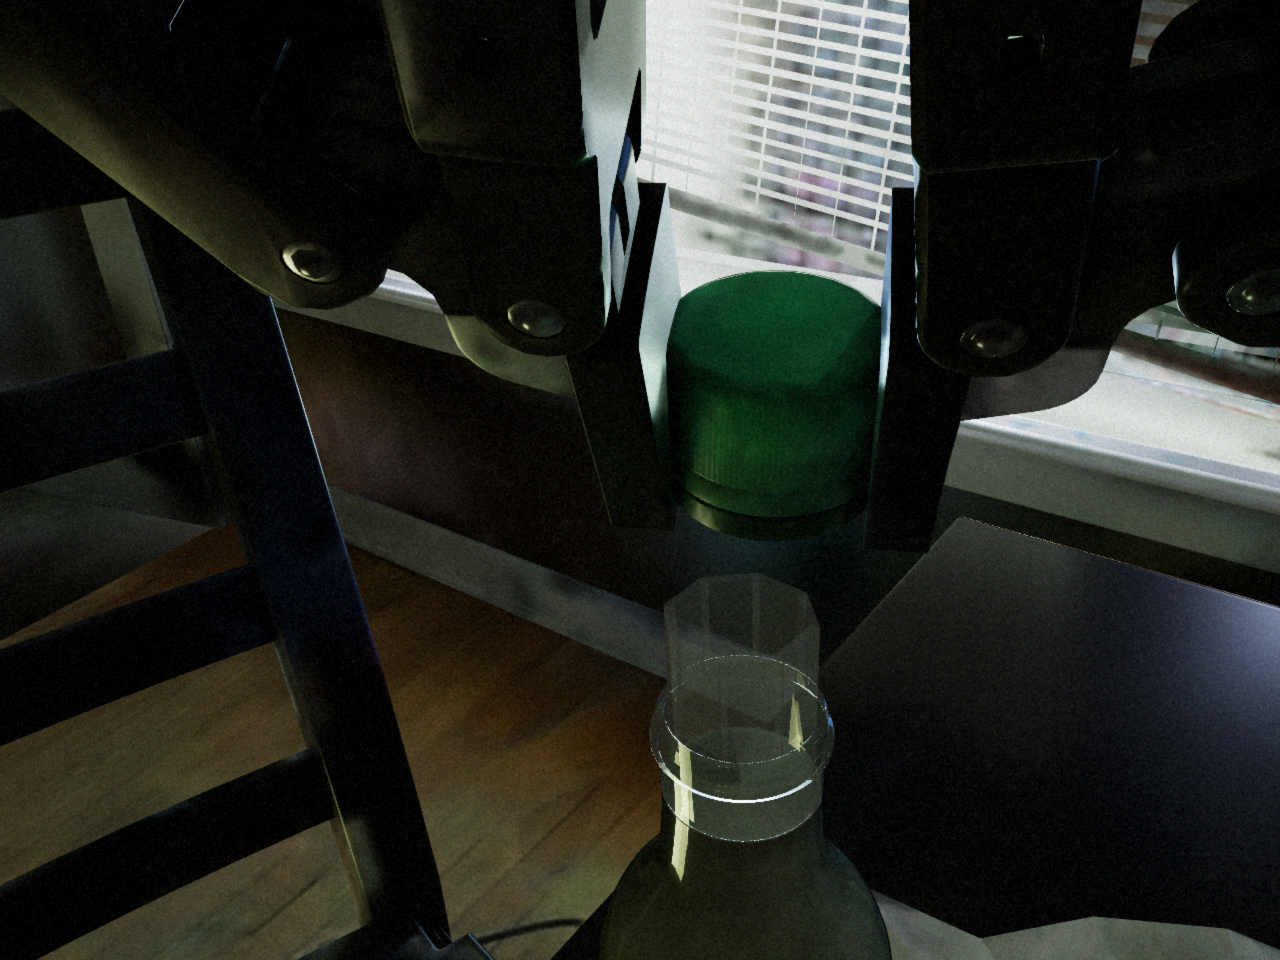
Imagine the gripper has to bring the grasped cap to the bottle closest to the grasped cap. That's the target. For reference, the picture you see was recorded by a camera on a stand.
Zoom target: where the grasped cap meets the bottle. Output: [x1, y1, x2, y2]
[380, 150, 1070, 840]
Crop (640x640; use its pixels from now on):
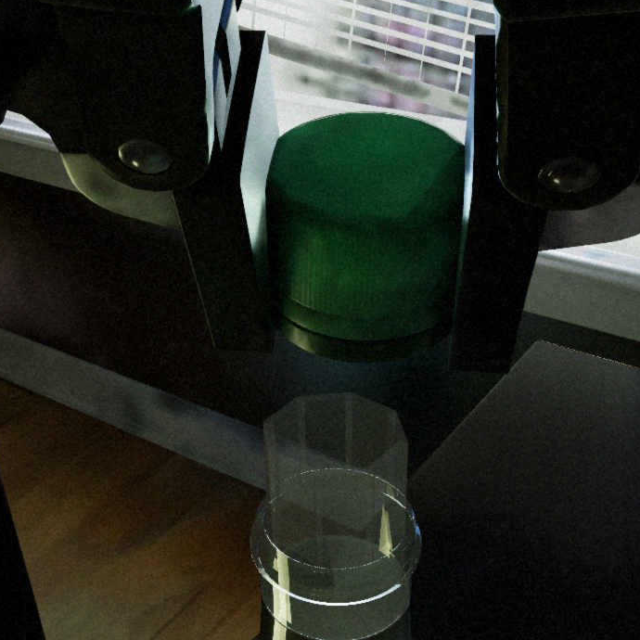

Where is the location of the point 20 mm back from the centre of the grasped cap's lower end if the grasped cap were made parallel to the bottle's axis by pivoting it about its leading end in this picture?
[363, 151]

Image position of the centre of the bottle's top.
[333, 432]

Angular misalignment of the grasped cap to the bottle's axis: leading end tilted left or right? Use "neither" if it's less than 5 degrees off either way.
neither

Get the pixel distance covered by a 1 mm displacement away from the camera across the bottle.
4.2

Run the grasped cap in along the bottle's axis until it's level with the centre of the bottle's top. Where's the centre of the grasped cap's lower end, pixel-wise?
[361, 440]

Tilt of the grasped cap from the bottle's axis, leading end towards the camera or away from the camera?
Away

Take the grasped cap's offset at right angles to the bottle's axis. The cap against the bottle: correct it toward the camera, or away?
away

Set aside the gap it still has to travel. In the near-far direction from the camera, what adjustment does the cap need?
Move it farther from the camera.

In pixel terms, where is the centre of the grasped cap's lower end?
[362, 297]

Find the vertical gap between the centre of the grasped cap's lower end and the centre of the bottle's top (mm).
22.9 mm

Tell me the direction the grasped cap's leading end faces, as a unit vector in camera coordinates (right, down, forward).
[0.05, 0.76, 0.64]

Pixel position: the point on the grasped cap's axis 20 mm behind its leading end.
[367, 166]

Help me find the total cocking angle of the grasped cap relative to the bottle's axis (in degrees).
11.1 degrees
